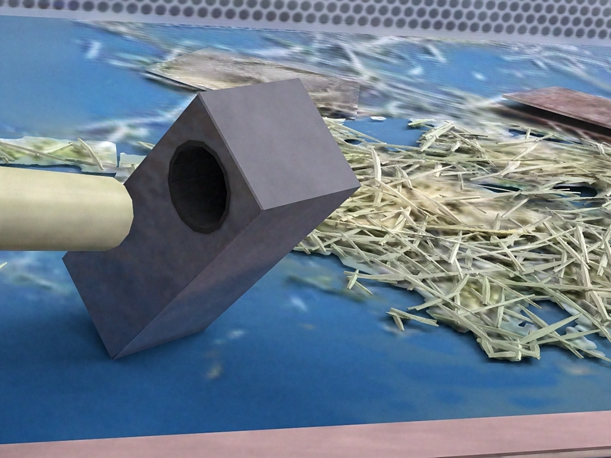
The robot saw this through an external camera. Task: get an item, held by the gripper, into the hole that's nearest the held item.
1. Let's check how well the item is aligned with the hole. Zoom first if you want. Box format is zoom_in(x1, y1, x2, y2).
zoom_in(0, 20, 320, 340)
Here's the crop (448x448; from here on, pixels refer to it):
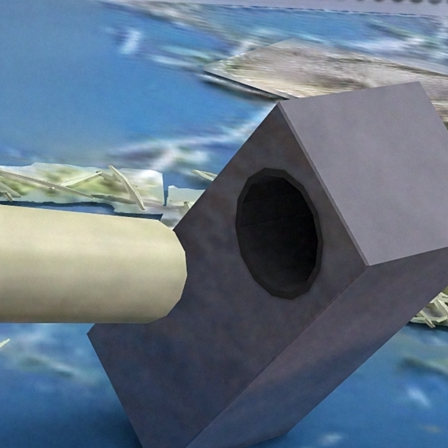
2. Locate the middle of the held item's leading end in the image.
(143, 270)
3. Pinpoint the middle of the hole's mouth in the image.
(278, 234)
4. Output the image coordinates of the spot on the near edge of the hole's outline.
(315, 225)
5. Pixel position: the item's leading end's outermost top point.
(136, 218)
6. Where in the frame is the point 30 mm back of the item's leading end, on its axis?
(46, 265)
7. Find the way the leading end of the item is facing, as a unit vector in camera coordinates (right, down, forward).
[0.45, 0.02, 0.89]
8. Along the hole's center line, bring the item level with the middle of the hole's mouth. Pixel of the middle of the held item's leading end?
(255, 246)
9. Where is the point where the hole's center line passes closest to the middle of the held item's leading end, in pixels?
(165, 258)
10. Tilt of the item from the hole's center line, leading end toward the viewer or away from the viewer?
away
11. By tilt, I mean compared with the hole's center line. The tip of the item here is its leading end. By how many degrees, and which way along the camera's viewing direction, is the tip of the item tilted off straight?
20° away from the camera
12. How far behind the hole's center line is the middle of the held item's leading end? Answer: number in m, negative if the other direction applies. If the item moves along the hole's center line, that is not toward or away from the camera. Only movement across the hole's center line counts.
0.0085
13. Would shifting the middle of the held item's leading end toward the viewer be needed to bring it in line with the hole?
yes
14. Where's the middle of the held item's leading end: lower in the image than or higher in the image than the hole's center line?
lower
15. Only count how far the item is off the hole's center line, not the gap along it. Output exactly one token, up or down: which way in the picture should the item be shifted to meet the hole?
up
